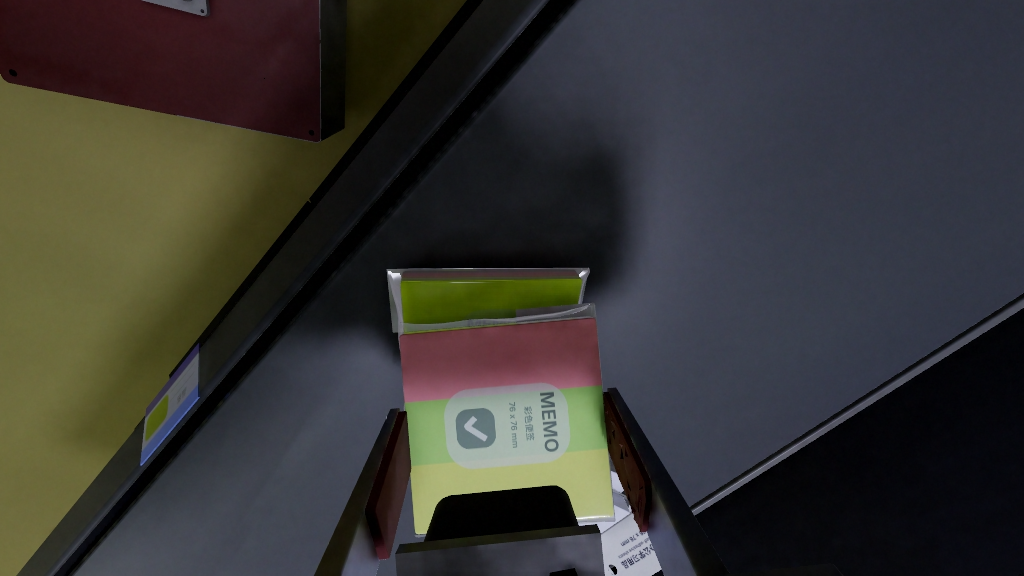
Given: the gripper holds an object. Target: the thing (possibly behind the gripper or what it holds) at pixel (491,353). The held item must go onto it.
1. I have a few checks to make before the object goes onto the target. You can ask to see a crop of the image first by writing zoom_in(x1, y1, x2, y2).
zoom_in(310, 216, 670, 576)
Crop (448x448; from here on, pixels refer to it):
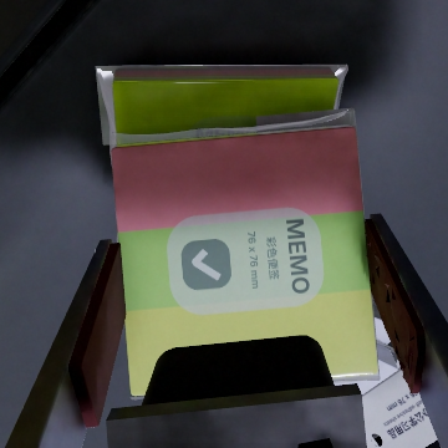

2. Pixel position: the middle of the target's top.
(225, 170)

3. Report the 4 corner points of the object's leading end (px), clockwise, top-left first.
(117, 128), (352, 107), (378, 377), (139, 398)

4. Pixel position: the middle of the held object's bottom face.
(246, 252)

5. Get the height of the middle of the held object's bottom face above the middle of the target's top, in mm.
30

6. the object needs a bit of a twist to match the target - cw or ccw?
cw

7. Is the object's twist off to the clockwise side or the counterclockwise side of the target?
counterclockwise

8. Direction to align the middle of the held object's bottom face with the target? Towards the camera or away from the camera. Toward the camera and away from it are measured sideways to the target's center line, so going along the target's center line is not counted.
Towards

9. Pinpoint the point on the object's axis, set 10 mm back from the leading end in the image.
(246, 262)

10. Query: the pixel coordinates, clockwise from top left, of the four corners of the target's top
(108, 80), (342, 77), (312, 237), (122, 252)

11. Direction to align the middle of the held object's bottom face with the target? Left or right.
Left

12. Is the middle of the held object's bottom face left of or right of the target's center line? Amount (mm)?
2 mm right

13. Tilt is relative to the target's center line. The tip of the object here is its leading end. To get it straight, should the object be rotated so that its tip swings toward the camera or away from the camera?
Toward the camera

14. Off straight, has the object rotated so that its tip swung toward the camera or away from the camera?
Away from the camera

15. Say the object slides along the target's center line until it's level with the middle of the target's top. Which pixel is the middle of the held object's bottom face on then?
(234, 191)

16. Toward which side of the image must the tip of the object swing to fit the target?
Left

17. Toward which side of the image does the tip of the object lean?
Right
